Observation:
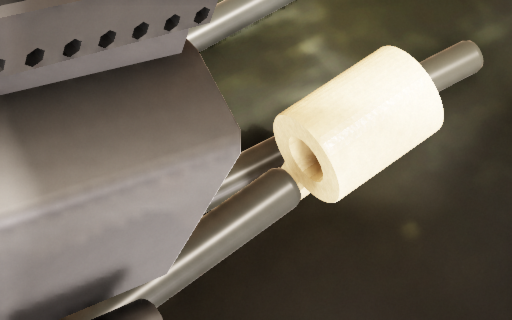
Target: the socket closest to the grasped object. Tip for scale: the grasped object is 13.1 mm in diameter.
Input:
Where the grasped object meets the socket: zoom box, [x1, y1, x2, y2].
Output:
[110, 70, 360, 320]
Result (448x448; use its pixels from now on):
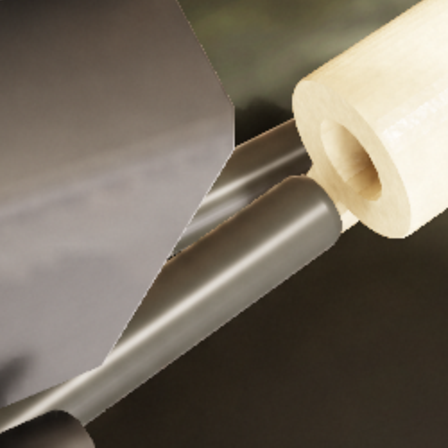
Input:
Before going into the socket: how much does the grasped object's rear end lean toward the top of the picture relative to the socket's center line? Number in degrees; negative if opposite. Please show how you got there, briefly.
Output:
Leading end at [319, 204]
50 mm back along its center line: [73, 380]
If it were straight, that would be at [68, 376]
The difference has a component of 5.6 px toward the bottom of the picture
At about 6.5 px/mm, that's 5.6 / 6.5 = 0.9 mm
Its rear end leans asin(0.9 / 50) = 1° that way, so its leading end points toward the top of the picture
So: -1
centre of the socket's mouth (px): [350, 160]
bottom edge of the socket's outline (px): [377, 200]
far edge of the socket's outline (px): [336, 170]
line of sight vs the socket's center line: 68 deg
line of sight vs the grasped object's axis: 68 deg
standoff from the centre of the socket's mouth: 8.3 mm
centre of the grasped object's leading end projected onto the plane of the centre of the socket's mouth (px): [358, 178]
